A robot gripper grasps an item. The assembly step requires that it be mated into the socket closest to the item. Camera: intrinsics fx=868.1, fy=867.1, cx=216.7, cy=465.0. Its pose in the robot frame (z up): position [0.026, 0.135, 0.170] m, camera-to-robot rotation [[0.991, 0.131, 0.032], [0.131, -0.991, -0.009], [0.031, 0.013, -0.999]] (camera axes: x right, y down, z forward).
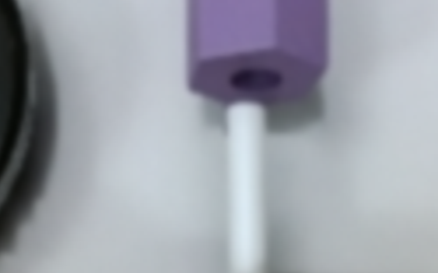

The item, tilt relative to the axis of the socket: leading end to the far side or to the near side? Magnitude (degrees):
2° to the near side
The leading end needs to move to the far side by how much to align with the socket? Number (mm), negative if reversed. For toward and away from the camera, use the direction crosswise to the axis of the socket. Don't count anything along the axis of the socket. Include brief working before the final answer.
Leading end at [245, 110], socket at [255, 80]
Gap along the axis ≈ 3.0 mm
Pushed straight in, it lands at [245, 94]
Its miss has a component of 14.3 px to the far side
Scale that way ≈ 2.19 px/mm
Offset = 14.3 / 2.19 = 6.5 mm
Answer: -6.5
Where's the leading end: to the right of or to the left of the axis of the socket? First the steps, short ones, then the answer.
Leading end at [245, 110], socket at [255, 80]
Gap along the axis ≈ 3.0 mm
Pushed straight in, it lands at [245, 94]
Its miss has a component of 10.7 px left
Scale that way ≈ 5.19 px/mm
Offset = 10.7 / 5.19 = 2.1 mm
Answer: left
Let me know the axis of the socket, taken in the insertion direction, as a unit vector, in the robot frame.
[-0.14, 0.99, 0.00]
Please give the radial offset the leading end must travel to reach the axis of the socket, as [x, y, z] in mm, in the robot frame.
[1.6, 0.2, 6.7]
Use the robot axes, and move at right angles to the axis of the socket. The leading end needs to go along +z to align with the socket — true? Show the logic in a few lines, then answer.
Move right ≈ 2.1 mm, along [0.99, 0.14, 0.07]
Move to the far side ≈ -6.5 mm, along [0.07, 0.01, -1.00]
z: 2.1 × 0.07 + -6.5 × -1.0 = 6.6 mm
Answer: yes
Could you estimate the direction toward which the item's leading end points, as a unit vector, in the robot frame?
[-0.14, 0.99, 0.03]
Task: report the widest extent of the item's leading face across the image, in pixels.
38
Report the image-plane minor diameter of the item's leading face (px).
14
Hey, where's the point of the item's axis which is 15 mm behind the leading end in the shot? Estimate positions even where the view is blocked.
[245, 187]
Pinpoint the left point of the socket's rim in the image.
[229, 81]
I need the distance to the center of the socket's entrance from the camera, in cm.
18.0 cm
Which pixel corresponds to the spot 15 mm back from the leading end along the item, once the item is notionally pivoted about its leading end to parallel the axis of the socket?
[246, 186]
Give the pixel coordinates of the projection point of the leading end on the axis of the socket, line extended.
[256, 96]
